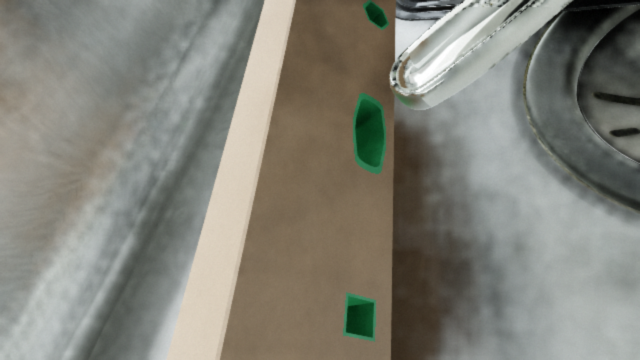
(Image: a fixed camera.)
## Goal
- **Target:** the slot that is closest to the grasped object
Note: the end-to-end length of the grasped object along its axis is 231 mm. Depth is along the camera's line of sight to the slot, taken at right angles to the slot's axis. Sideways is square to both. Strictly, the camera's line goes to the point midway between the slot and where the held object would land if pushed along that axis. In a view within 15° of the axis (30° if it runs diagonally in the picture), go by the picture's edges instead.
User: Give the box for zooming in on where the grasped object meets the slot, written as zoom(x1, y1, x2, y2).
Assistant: zoom(280, 0, 540, 260)
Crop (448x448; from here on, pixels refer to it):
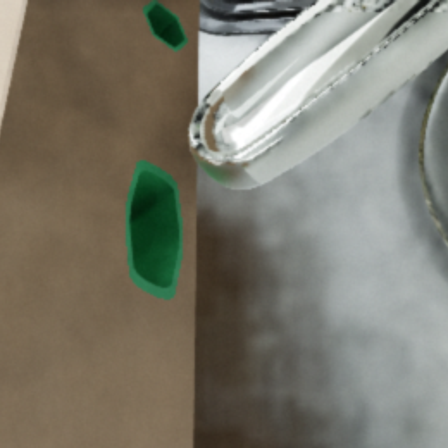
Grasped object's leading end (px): (200,162)
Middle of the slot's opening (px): (155,227)
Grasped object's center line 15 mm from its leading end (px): (287,95)
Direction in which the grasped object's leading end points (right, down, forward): [-0.70, 0.49, 0.53]
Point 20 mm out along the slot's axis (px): (248,165)
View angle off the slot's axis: 51.3°
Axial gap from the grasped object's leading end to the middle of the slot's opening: 13.0 mm
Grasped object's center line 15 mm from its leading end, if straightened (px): (281,103)
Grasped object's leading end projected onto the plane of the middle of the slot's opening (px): (144,202)
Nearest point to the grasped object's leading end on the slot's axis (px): (212,188)

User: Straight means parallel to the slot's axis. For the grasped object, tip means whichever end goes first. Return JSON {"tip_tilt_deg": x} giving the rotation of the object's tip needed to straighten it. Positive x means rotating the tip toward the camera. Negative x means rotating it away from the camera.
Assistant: {"tip_tilt_deg": -17.5}

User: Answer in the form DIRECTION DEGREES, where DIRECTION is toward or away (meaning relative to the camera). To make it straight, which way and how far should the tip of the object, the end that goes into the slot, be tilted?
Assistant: away 17.5
